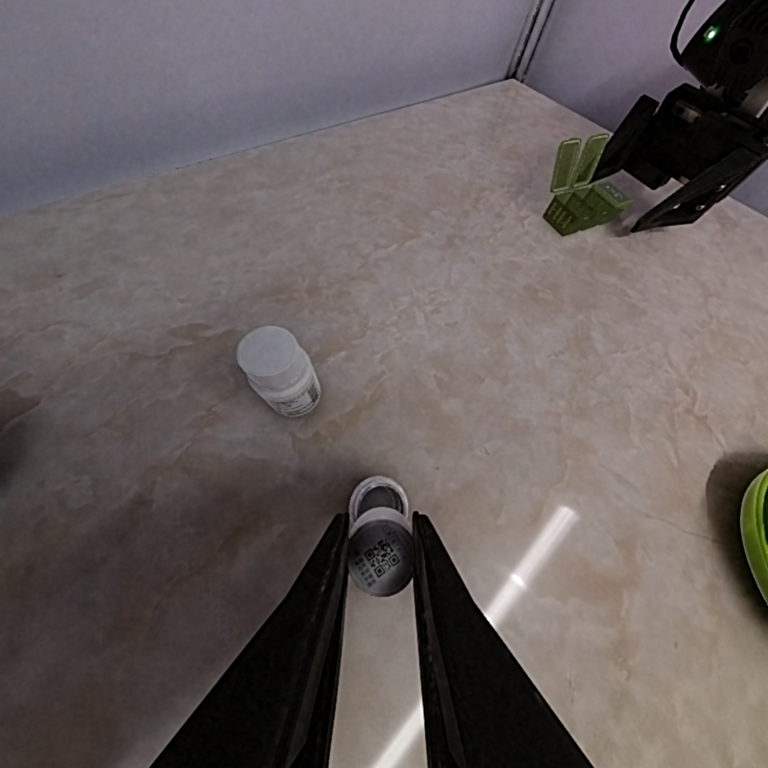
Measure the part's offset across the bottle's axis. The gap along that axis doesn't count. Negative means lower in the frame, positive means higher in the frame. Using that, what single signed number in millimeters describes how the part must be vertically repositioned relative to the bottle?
+11 mm
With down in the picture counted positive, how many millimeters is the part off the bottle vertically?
11 mm
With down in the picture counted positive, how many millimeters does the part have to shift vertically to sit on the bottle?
-11 mm
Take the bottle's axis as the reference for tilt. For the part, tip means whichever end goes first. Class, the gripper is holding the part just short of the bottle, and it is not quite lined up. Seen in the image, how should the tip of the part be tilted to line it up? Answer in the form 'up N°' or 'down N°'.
down 13.4°
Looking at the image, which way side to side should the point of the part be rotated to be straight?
Left
